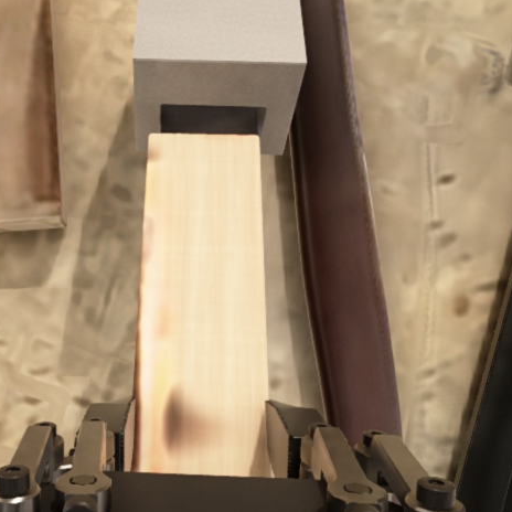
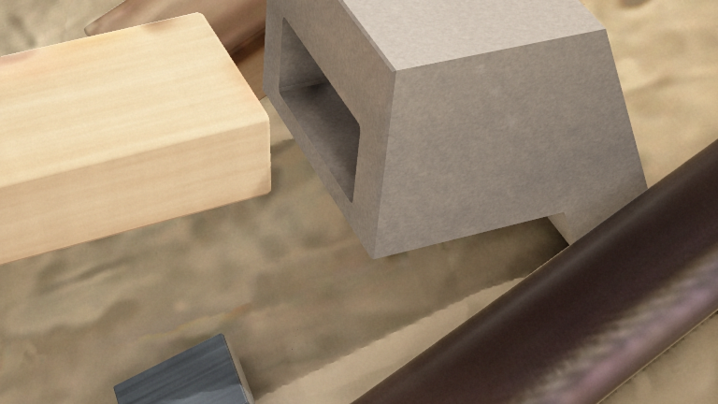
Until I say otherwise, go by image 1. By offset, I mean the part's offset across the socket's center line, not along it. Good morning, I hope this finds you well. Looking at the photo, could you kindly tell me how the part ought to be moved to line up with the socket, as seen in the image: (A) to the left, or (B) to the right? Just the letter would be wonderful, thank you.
B
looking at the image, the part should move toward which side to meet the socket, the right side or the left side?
the right side
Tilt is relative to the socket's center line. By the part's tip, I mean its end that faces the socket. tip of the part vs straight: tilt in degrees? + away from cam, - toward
-3°
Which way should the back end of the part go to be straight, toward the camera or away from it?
Toward the camera, by 3°.
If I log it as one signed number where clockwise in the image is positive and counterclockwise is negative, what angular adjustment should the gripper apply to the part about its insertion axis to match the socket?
2°
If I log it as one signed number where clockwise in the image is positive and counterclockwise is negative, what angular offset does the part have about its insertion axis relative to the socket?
-2°
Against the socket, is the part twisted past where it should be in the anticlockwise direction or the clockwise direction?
anticlockwise
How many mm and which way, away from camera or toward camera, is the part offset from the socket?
4.5 mm toward the camera.
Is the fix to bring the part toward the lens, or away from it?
Away from the lens, 4.5 mm.
